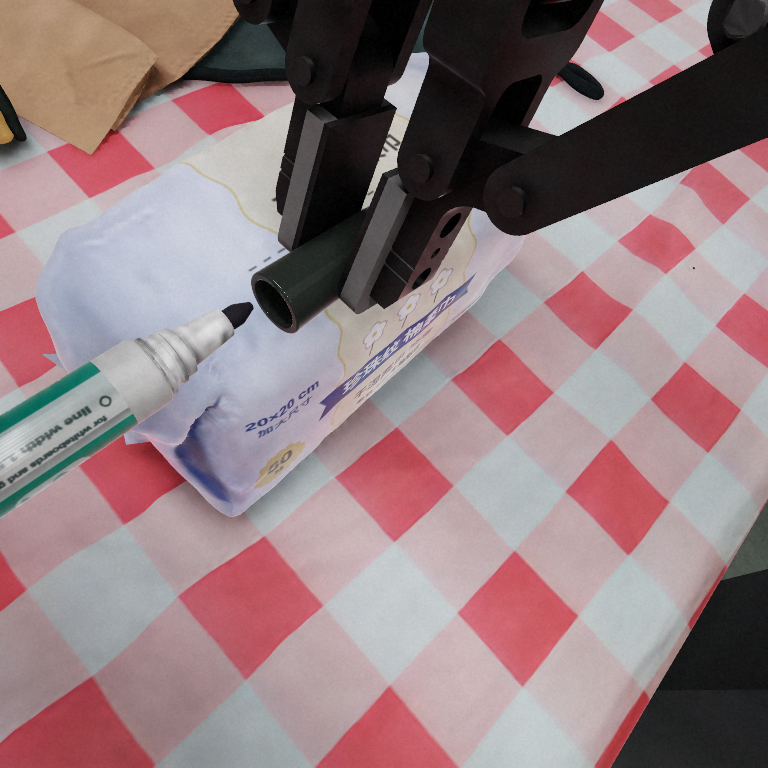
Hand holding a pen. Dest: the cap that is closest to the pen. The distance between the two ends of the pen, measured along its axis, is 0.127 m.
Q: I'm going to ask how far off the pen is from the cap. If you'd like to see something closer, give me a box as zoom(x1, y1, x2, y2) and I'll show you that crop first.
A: zoom(170, 210, 340, 380)
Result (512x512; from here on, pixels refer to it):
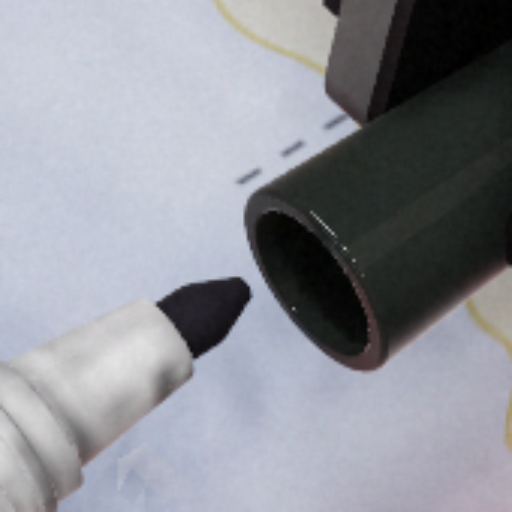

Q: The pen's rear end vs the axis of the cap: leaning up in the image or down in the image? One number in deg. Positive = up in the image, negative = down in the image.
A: 1

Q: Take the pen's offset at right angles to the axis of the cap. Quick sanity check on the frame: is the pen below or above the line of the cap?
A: Above

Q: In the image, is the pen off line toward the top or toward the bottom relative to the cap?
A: Toward the top
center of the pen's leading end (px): (245, 286)
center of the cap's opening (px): (312, 285)
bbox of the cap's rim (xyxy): [257, 212, 368, 354]
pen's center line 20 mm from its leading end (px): (23, 429)
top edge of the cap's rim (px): (262, 214)
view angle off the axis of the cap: 67°
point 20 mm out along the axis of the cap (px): (100, 431)
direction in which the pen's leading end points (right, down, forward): [0.69, -0.57, 0.44]
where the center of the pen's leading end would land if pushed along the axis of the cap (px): (285, 259)
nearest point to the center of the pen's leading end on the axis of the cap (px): (272, 312)
